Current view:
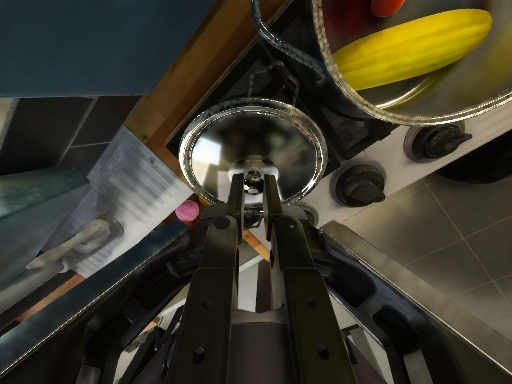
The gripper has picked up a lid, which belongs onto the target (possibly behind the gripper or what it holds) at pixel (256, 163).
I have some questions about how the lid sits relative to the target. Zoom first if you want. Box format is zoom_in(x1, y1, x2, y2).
zoom_in(130, 30, 350, 250)
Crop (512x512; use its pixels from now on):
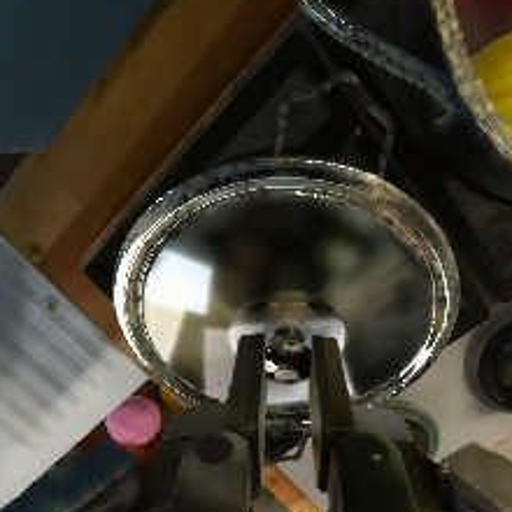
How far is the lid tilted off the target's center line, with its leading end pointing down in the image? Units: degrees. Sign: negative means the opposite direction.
-26
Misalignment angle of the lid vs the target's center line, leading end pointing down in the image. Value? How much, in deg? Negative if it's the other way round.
-26
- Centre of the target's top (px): [293, 311]
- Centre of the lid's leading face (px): [286, 329]
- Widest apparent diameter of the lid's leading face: 309 px
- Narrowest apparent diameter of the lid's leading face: 237 px
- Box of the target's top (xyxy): [159, 153, 436, 430]
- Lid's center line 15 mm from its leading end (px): [286, 365]
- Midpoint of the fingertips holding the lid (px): [286, 368]
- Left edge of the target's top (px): [160, 308]
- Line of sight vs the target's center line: 15 degrees
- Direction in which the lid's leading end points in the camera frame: [-0.01, -0.77, 0.64]
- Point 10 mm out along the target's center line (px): [291, 318]
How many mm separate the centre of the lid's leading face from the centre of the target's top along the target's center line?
Can't tell exactly from nearly end-on: roughly 19 to 35 mm. A look from the side would help.
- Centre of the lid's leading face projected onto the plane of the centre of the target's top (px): [293, 311]
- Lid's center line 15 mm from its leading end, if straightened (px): [280, 345]
